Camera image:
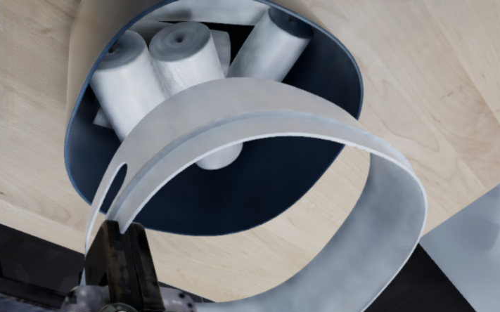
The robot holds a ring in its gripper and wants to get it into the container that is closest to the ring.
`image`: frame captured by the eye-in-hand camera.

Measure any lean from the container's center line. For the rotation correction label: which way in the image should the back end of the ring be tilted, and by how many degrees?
Left, 4°

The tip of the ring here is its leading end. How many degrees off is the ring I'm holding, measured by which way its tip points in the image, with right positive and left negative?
-4°

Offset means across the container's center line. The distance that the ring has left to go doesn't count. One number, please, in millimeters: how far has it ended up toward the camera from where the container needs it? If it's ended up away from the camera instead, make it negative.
-19 mm

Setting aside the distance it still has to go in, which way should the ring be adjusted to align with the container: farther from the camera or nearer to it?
Nearer

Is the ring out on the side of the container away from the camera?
Yes

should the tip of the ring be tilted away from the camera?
no

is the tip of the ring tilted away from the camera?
yes
